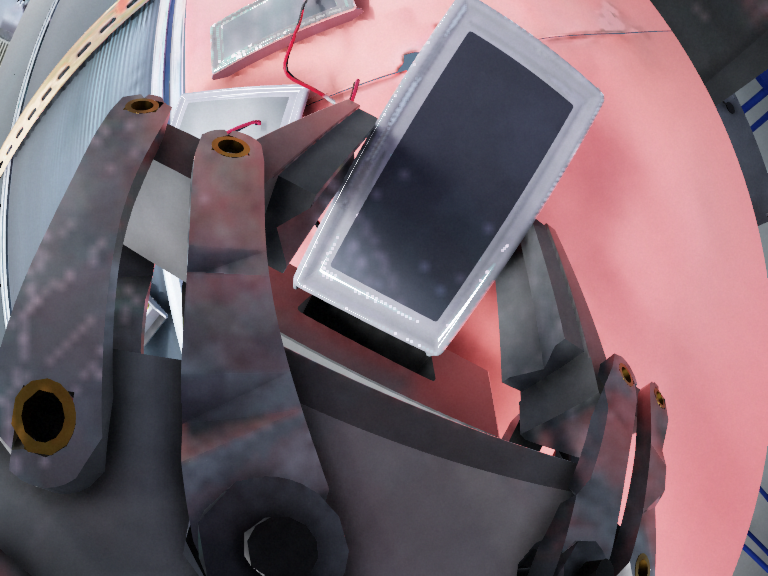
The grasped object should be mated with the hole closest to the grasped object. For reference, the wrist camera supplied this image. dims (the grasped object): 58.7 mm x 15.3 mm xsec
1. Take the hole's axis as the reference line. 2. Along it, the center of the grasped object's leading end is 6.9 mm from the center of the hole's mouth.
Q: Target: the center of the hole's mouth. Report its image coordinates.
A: (371, 336)

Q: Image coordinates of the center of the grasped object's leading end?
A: (363, 323)

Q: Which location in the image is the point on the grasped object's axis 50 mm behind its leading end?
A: (438, 201)

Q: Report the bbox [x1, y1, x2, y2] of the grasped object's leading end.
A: [291, 284, 429, 358]

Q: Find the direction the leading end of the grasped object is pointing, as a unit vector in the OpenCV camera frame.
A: [-0.50, 0.81, 0.33]

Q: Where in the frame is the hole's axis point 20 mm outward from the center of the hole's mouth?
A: (397, 298)

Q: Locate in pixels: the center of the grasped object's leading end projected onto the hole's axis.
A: (380, 323)

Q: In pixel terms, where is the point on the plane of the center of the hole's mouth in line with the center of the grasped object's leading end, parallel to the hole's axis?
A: (355, 335)

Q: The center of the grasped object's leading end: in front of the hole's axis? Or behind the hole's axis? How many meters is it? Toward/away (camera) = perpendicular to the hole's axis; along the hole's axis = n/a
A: In front, 0.0058 m

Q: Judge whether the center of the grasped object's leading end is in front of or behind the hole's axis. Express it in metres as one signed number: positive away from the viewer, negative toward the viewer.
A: -0.0058

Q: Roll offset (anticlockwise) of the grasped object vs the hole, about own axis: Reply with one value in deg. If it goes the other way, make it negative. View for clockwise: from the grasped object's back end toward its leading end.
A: 2.7

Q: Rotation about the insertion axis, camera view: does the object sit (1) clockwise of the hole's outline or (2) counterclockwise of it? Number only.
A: 2

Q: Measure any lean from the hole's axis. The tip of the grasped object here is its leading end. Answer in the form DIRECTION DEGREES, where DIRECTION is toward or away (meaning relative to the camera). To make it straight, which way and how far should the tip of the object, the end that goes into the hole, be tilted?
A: away 8.1

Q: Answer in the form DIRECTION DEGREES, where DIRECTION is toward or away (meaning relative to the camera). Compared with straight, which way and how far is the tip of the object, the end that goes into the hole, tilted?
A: toward 8.1

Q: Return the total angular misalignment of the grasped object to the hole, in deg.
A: 8.3°
